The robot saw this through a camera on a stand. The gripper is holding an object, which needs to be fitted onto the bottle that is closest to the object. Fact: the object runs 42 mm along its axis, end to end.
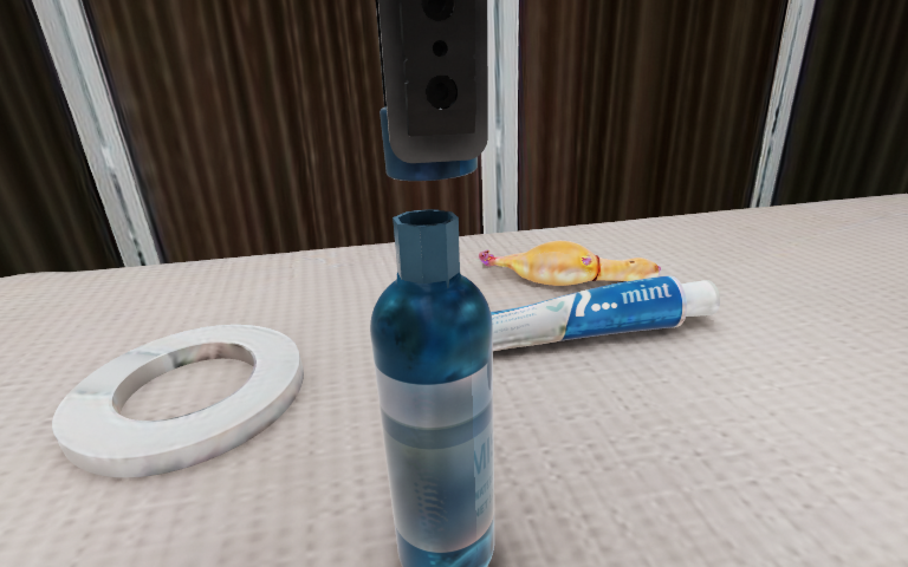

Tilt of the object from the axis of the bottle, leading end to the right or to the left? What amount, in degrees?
0.7 deg right

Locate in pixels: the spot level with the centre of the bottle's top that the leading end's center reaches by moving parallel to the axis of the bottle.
(435, 223)

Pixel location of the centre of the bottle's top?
(424, 217)

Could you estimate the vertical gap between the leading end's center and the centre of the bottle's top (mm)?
14.1

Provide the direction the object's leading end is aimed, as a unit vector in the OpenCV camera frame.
[0.05, 0.92, 0.39]

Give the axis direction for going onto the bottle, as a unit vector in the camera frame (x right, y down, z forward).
[0.04, 0.92, 0.40]

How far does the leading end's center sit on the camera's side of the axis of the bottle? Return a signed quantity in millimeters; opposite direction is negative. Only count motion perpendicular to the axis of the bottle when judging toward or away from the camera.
6.7
